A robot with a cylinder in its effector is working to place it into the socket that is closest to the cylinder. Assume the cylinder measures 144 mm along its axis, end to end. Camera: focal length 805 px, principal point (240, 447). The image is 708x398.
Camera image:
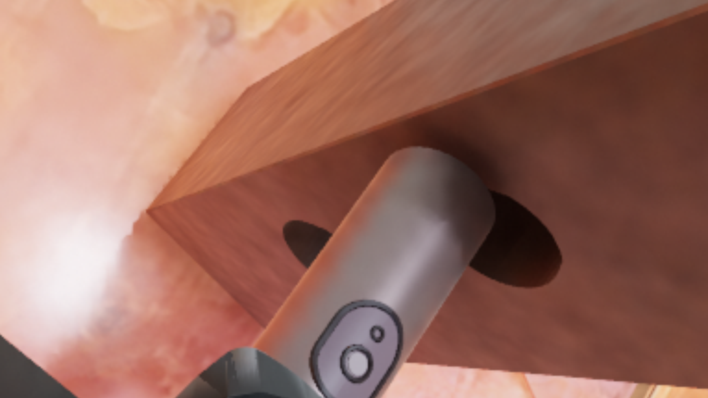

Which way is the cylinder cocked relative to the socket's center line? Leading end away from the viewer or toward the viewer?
Away
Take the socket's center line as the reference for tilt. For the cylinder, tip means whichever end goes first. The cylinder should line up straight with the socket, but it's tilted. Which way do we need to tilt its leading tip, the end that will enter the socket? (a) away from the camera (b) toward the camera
b
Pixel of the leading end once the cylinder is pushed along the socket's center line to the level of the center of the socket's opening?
(451, 177)
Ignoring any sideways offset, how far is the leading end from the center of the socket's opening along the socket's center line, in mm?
5 mm
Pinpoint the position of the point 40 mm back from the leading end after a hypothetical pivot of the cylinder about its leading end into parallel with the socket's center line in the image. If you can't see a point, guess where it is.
(307, 368)
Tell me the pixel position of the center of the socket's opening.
(493, 238)
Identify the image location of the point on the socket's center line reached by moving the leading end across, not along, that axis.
(479, 257)
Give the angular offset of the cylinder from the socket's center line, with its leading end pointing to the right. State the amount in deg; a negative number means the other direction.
-3
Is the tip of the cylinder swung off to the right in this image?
No.
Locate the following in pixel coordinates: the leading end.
(436, 197)
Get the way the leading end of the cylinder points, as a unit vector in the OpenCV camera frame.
[0.55, -0.79, 0.26]
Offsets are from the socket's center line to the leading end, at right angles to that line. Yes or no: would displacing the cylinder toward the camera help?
No
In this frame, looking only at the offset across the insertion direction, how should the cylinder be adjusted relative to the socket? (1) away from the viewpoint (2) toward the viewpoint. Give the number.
1
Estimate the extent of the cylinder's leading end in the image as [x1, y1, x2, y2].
[382, 147, 495, 242]
